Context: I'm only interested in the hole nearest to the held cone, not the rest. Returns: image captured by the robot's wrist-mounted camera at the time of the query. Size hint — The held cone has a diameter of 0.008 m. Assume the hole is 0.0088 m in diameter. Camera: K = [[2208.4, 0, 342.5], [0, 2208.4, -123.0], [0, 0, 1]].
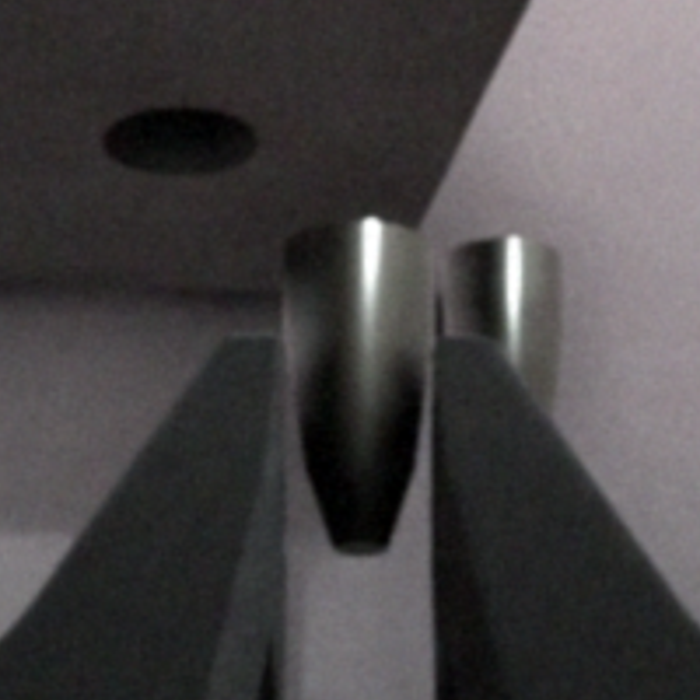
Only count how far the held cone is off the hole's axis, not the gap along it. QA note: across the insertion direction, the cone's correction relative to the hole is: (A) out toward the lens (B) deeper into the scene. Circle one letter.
B
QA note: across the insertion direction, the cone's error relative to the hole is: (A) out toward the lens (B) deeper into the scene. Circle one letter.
A
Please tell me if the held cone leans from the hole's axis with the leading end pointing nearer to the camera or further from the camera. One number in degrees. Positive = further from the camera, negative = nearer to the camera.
-2.5
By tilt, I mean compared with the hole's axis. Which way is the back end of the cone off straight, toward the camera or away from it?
Away from the camera, by 2.5°.
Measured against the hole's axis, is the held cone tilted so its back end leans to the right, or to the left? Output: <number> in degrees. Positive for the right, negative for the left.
-1.2
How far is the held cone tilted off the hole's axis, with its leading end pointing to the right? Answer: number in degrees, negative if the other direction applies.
+1.2
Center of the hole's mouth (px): (181, 142)
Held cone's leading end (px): (358, 244)
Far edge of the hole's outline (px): (183, 176)
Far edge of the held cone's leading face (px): (356, 270)
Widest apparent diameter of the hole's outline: 156 px
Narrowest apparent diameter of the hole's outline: 69 px
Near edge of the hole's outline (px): (177, 106)
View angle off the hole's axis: 63.9 deg
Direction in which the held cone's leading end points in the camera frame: [-0.01, -0.86, 0.51]
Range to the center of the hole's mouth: 12.4 cm
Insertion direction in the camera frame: [-0.03, -0.84, 0.54]
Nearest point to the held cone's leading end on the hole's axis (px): (179, 265)
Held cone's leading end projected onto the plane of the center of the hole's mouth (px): (353, 119)
